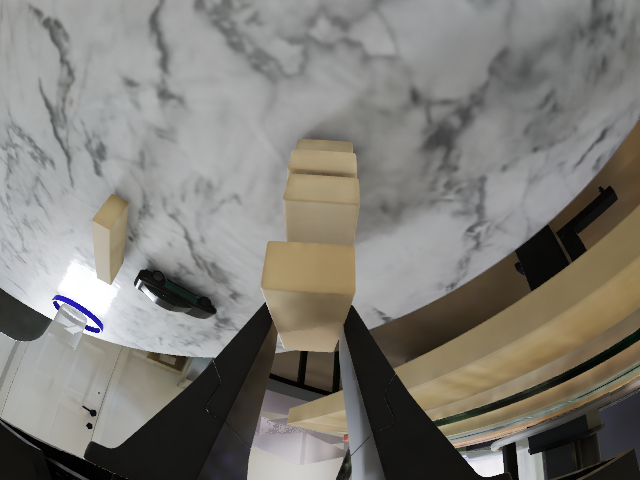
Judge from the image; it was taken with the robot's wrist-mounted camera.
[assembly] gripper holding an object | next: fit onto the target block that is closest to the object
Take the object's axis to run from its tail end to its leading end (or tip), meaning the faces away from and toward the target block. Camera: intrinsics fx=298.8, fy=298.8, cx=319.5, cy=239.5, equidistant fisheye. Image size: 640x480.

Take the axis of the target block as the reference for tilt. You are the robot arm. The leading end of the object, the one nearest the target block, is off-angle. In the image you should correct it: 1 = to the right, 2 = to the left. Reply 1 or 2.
1
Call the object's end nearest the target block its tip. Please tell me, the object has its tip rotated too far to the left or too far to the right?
Too far to the left.
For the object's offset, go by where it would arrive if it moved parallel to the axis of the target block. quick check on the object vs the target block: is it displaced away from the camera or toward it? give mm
toward the camera, 2.8 mm
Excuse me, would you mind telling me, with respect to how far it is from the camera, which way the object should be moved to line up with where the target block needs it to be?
Farther from the camera
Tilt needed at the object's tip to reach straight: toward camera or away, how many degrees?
Away, 11°
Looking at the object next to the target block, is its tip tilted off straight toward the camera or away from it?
Its tip is tilted off toward the camera.
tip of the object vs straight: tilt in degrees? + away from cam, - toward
-11°
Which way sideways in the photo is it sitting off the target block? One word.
left
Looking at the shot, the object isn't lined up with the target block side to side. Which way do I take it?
Right
